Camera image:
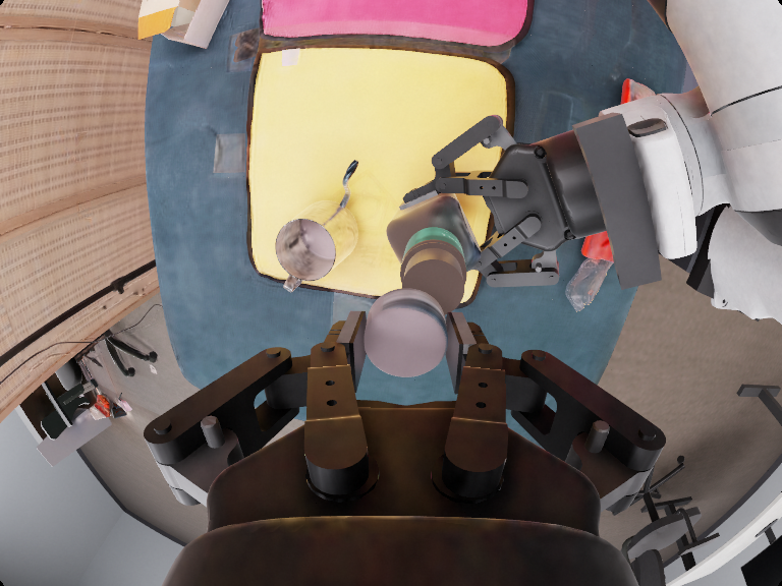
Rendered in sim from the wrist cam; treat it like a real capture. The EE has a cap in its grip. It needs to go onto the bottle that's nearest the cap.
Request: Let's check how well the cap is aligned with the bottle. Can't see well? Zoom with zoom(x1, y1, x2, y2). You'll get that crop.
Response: zoom(330, 230, 510, 410)
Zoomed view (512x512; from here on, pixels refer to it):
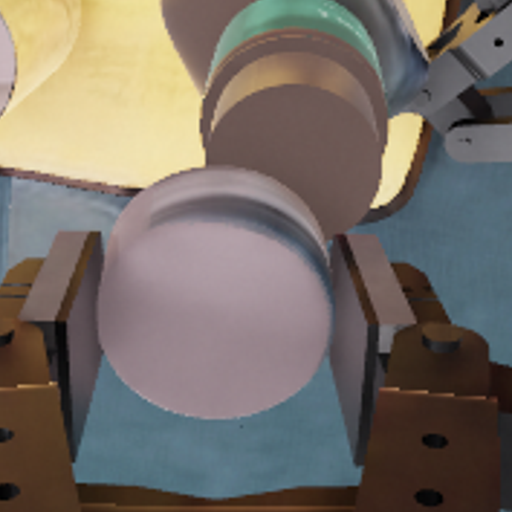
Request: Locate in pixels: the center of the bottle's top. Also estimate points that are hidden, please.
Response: [293, 169]
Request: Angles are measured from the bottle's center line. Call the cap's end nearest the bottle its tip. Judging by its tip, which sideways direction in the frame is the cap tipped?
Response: Left
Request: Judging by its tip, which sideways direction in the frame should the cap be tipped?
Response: Right
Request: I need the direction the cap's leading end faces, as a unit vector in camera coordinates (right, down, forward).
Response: [0.05, -0.40, 0.91]
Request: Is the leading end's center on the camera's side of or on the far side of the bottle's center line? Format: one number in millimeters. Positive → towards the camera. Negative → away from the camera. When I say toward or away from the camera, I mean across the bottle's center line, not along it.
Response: -17.1
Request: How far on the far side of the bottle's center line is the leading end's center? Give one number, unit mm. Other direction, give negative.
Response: 17.1
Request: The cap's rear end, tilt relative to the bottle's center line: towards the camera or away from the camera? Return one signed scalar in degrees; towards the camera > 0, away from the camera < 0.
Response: 1.6
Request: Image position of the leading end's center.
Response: [216, 266]
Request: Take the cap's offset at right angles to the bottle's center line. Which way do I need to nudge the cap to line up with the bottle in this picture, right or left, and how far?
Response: Right, 11.2 mm
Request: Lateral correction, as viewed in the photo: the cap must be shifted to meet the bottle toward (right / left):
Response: Right
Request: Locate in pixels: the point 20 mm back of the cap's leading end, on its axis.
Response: [215, 327]
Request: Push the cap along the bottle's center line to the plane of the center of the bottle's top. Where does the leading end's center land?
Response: [220, 245]
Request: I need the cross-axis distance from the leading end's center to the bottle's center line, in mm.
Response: 20.5 mm
